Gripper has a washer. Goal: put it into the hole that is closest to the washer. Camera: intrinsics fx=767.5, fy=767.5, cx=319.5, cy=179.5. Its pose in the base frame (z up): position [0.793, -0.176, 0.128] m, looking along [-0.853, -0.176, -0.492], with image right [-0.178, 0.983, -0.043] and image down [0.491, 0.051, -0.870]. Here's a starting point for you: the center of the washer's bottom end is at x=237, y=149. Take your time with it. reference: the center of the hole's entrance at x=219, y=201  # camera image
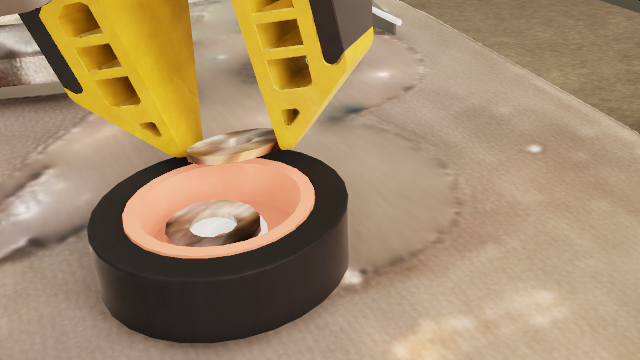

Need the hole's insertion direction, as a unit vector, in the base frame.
[0.00, 0.00, -1.00]
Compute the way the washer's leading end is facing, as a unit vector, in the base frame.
[0.19, 0.16, -0.97]
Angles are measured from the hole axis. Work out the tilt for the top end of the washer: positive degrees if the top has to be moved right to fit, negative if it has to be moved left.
+5°
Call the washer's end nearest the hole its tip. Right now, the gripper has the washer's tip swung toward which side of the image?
Right
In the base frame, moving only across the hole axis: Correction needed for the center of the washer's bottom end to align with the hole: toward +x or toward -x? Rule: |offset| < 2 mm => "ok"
+x
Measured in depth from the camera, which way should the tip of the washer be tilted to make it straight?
Away from the camera
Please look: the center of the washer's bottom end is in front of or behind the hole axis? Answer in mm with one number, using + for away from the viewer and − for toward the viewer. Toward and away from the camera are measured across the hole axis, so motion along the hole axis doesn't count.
22.0
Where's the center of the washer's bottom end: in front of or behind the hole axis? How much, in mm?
22.0 mm behind
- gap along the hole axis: 4.2 mm
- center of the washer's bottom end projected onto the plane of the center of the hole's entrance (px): x=238, y=161
